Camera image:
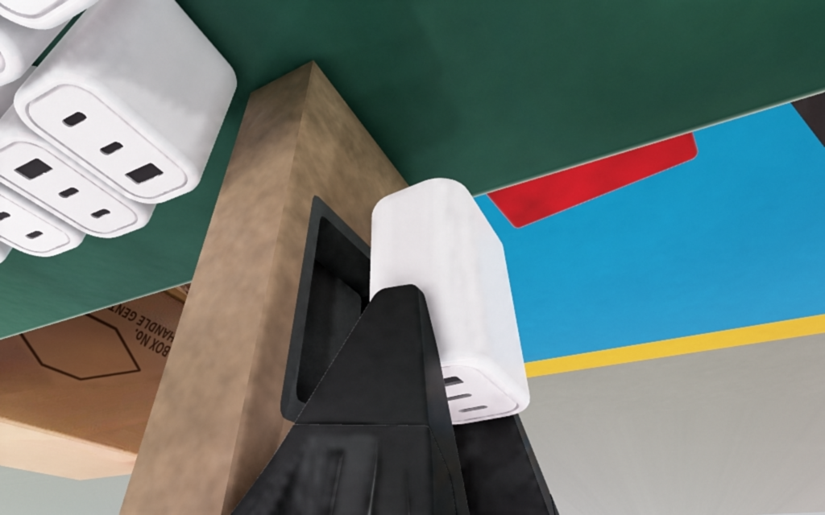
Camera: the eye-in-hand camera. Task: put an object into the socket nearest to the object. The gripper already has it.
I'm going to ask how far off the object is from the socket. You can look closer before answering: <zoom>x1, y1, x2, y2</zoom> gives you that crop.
<zoom>200, 125, 590, 515</zoom>
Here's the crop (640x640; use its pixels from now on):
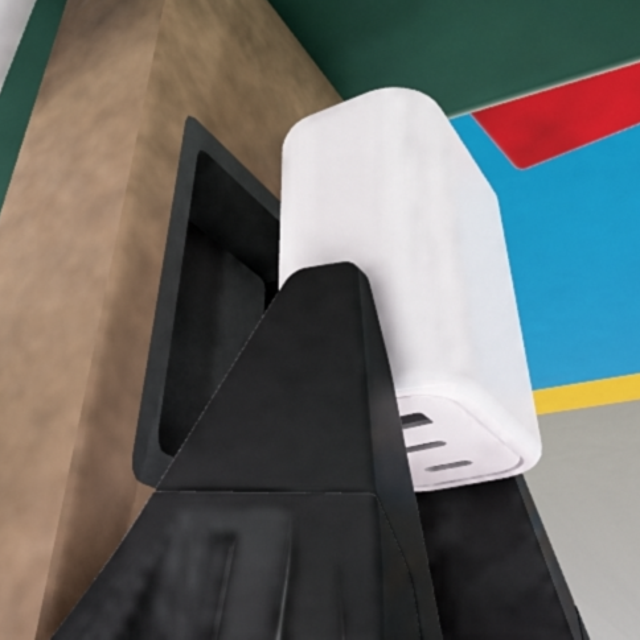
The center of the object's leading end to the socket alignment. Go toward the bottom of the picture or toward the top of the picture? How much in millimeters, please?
Down, 0.4 mm
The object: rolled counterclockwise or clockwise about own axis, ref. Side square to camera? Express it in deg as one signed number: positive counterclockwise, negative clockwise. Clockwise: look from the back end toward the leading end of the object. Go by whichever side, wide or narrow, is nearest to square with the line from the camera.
-31
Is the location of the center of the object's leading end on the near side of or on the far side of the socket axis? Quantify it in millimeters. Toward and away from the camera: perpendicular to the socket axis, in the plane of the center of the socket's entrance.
Near side, 2.3 mm
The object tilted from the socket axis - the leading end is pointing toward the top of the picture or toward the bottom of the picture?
Down
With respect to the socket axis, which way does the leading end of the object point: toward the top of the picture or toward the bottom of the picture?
Down
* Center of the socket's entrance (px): (261, 335)
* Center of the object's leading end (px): (328, 317)
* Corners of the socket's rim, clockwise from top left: (198, 145), (326, 265), (322, 520), (155, 449)
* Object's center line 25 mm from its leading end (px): (463, 278)
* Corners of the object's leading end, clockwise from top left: (275, 145), (368, 242), (382, 493), (266, 432)
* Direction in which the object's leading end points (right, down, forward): [-0.88, 0.30, 0.37]
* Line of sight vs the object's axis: 65 deg
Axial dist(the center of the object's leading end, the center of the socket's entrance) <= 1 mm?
No
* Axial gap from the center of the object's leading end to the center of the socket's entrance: 15.2 mm
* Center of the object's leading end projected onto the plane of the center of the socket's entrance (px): (254, 334)
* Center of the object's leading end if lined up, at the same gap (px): (334, 318)
